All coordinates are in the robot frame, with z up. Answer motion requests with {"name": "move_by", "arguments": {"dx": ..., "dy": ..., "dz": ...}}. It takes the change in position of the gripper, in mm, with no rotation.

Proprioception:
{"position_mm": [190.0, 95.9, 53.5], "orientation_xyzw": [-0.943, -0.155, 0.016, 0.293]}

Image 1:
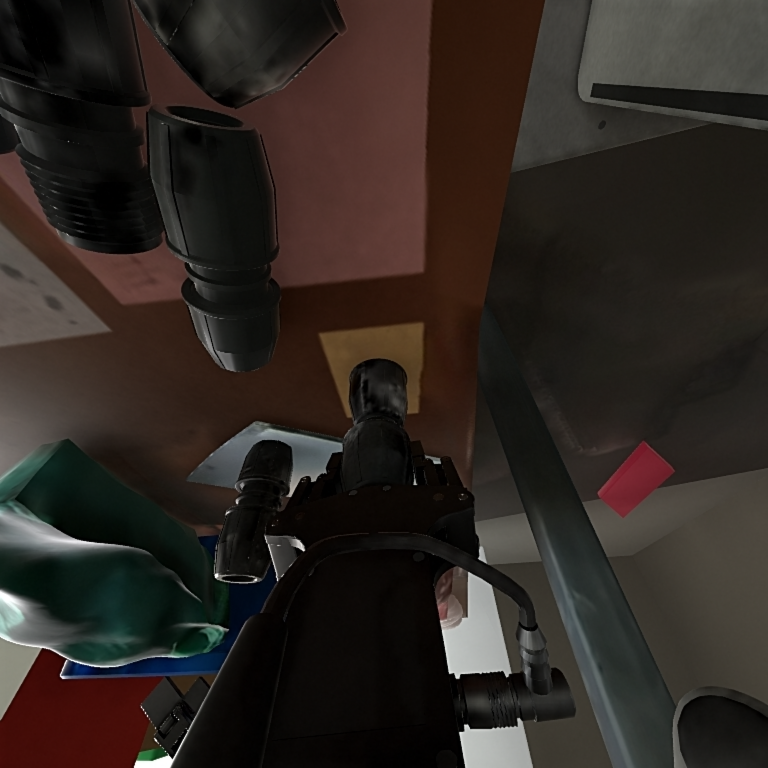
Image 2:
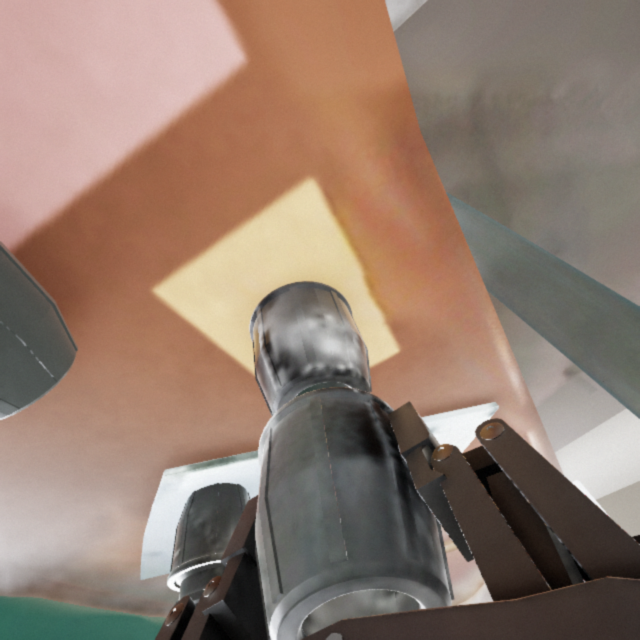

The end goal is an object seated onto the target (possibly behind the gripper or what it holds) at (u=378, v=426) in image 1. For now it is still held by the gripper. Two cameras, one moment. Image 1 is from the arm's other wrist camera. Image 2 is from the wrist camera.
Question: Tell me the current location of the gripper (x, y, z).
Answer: [190.0, 95.9, 53.5]
